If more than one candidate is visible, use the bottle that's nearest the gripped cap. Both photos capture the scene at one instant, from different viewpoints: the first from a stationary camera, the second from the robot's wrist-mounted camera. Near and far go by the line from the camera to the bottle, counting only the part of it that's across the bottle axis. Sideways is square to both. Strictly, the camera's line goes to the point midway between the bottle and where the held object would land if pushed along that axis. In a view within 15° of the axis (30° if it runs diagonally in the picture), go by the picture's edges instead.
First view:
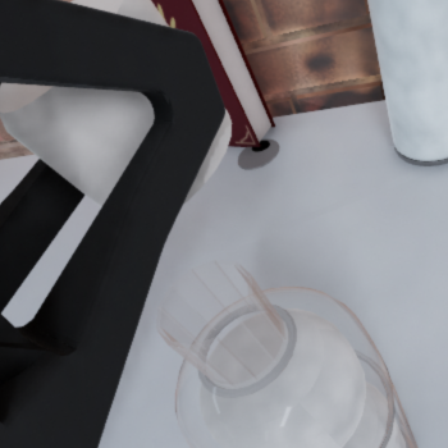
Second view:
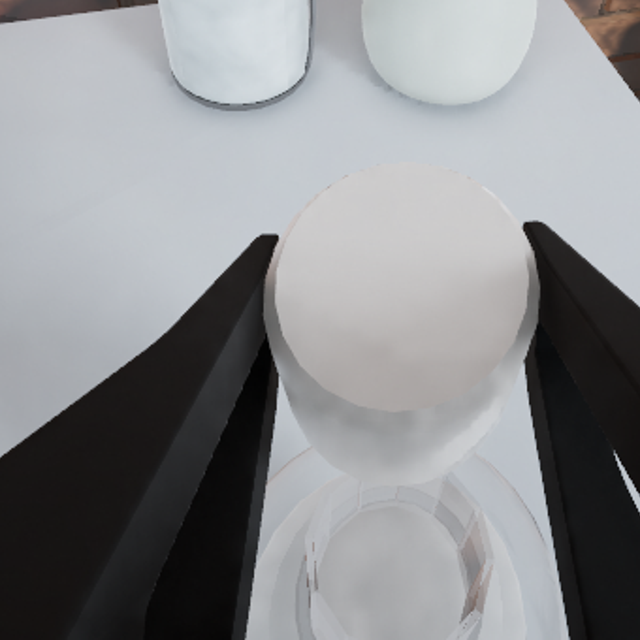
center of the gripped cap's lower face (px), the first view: x=169, y=163
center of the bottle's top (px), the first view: x=203, y=301
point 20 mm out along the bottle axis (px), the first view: x=161, y=256
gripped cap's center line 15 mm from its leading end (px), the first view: x=118, y=110
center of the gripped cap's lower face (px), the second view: x=400, y=354
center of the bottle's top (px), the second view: x=399, y=548
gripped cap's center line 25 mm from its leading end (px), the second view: x=401, y=289
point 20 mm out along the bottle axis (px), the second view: x=409, y=509
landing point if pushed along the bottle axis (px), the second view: x=387, y=437
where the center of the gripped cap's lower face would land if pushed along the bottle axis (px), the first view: x=233, y=253

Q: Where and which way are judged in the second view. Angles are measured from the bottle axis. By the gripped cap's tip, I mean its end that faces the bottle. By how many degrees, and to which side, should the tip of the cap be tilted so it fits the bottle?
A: 2.1° to the left

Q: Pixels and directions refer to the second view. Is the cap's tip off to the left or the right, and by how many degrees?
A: The right, 2.1°

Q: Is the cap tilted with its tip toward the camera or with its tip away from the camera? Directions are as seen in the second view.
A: It's tilted 8.9° with its tip away from the camera.

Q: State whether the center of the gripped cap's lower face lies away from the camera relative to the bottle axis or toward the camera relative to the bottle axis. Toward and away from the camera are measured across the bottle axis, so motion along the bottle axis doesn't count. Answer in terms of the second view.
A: away

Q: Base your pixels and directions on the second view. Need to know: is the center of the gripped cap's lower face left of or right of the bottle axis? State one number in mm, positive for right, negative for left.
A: -5.7

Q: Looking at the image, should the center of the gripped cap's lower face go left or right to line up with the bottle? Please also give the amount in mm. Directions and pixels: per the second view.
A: right, 5.7 mm
